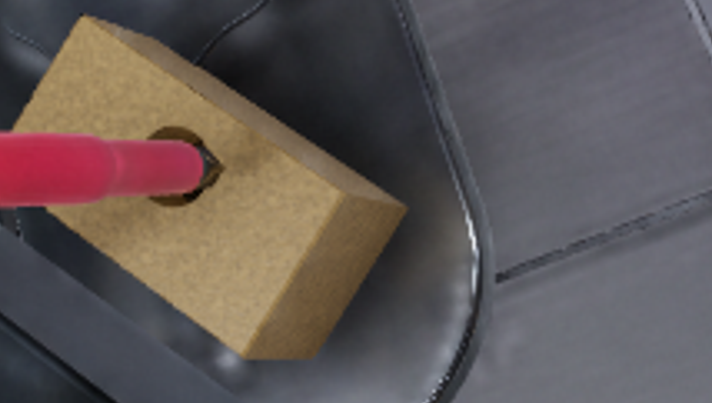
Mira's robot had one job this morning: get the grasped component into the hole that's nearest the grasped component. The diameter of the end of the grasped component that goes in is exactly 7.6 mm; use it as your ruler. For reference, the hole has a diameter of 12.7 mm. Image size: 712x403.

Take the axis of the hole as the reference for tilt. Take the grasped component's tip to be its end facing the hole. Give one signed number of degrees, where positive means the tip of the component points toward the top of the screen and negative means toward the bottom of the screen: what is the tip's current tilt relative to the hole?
5

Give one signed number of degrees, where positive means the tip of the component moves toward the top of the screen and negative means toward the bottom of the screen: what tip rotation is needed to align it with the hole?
-5

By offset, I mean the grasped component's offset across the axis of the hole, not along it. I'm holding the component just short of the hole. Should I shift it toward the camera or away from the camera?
I should shift it away from the camera.

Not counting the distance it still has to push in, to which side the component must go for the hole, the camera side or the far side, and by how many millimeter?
To the far side, 8.1 mm.
